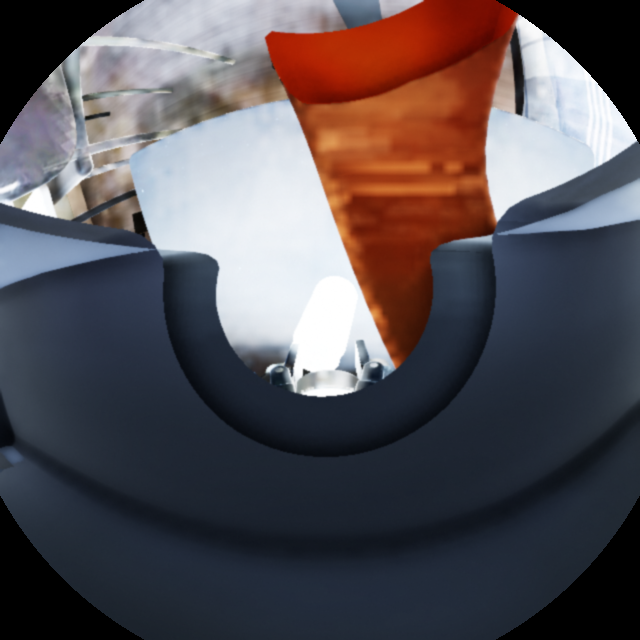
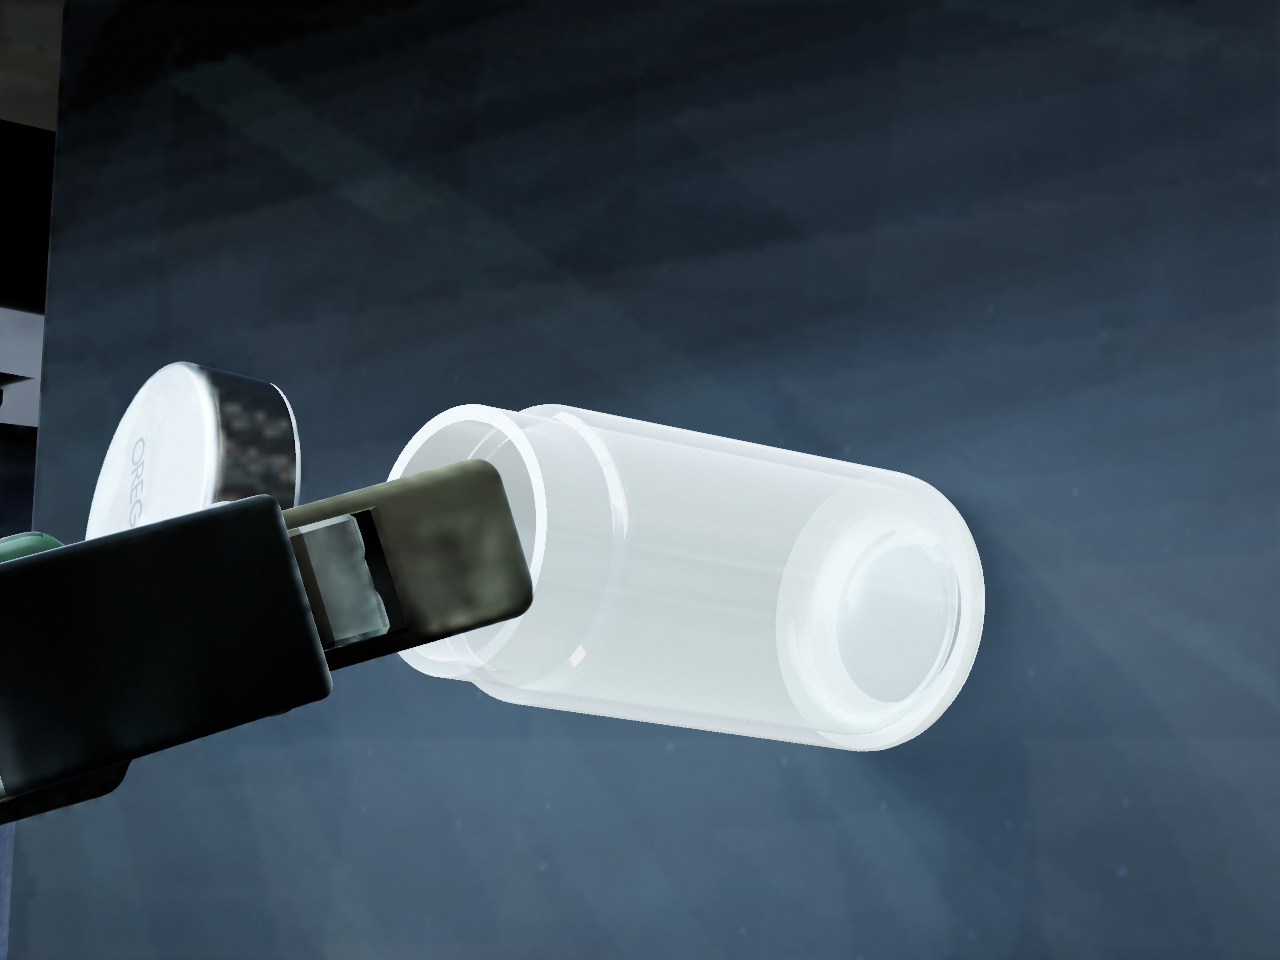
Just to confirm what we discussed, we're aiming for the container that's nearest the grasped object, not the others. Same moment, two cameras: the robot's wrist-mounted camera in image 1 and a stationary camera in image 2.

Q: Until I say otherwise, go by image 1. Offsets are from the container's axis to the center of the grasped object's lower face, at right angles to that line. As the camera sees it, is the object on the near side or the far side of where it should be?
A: the near side

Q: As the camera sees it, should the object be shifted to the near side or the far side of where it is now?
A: the far side

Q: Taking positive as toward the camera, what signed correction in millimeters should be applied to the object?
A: -6 mm

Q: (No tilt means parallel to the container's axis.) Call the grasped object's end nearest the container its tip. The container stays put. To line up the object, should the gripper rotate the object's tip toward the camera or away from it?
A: Rotate the tip 2° away from the camera.

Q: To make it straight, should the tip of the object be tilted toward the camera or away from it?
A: The tip should be tilted 2° away from the camera.

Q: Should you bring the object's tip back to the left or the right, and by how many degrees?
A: The right, 15°

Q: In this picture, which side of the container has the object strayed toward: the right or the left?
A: It has strayed toward the right.

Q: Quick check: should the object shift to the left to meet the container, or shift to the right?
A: It should shift to the left.

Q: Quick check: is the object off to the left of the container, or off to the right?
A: It's off to the right.
